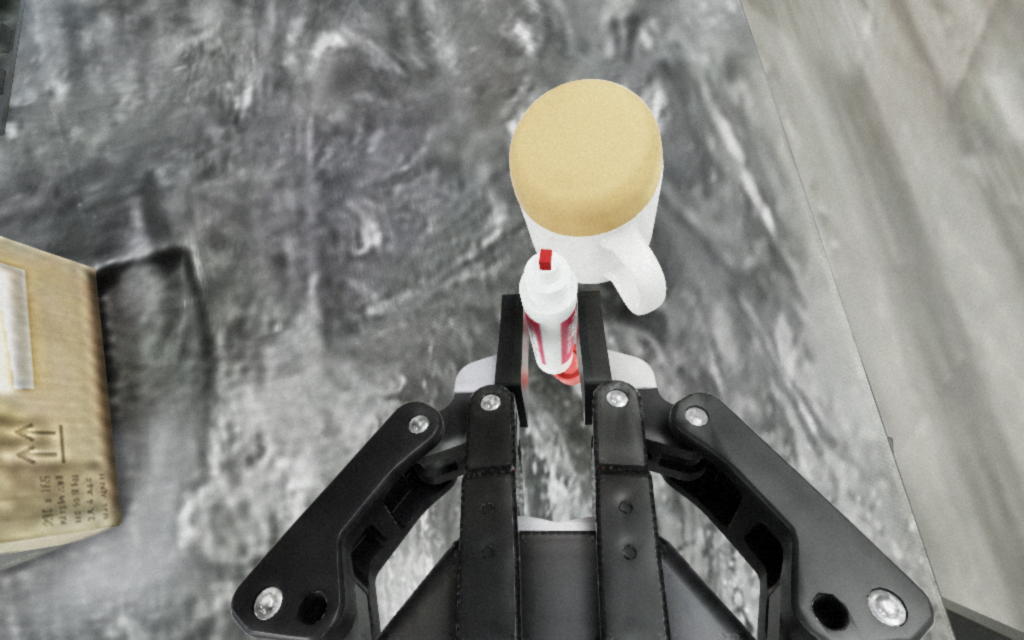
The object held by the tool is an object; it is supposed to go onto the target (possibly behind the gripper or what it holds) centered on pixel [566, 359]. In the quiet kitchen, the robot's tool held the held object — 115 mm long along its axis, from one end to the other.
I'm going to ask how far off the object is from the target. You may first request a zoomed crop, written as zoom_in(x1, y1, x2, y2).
zoom_in(500, 300, 600, 400)
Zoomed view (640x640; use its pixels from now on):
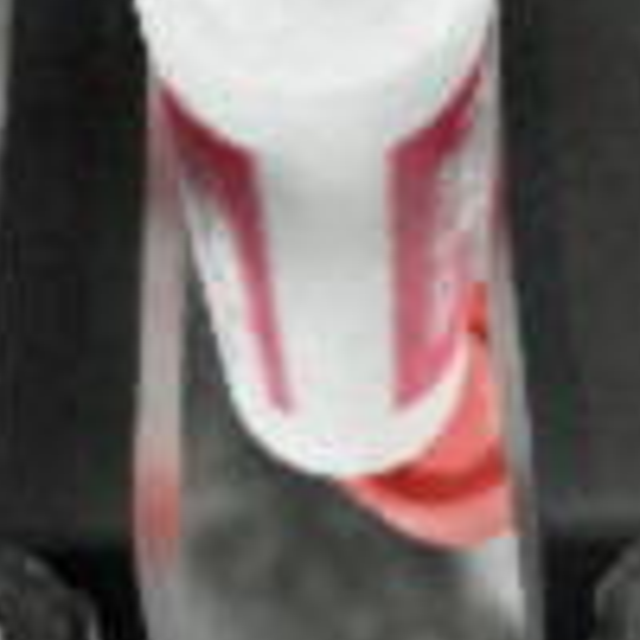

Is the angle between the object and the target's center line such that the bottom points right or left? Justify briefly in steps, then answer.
Bottom at (345, 362)
50 mm back along its center line: (329, 172)
If it were straight, that would be at (247, 214)
The difference has a component of 81.9 px right
At about 17.27 px/mm, that's 81.9 / 17.27 = 4.7 mm
Its tail end leans asin(4.7 / 50) = 5° that way, so its bottom points left
Final answer: left

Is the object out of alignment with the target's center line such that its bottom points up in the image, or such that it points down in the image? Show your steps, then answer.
Bottom at (345, 362)
50 mm back along its center line: (329, 172)
If it were straight, that would be at (247, 214)
The difference has a component of 39.3 px up in the image
At about 16.93 px/mm, that's 39.3 / 16.93 = 2.3 mm
Its tail end leans asin(2.3 / 50) = 3° that way, so its bottom points down in the image
Final answer: down

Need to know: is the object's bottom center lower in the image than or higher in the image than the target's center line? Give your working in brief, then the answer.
Bottom at (345, 362), target at (427, 383)
Gap along the axis ≈ 1.1 mm
Pushed straight on, it lands at (347, 365)
Its miss has a component of 20.7 px up in the image
Scale that way ≈ 13.66 px/mm
Offset = 20.7 / 13.66 = 1.5 mm
Final answer: higher
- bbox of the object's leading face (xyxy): [228, 249, 463, 478]
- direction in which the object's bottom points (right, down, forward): [0.10, 0.29, 0.95]
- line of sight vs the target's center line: 11 degrees
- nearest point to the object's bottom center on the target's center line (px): (425, 381)
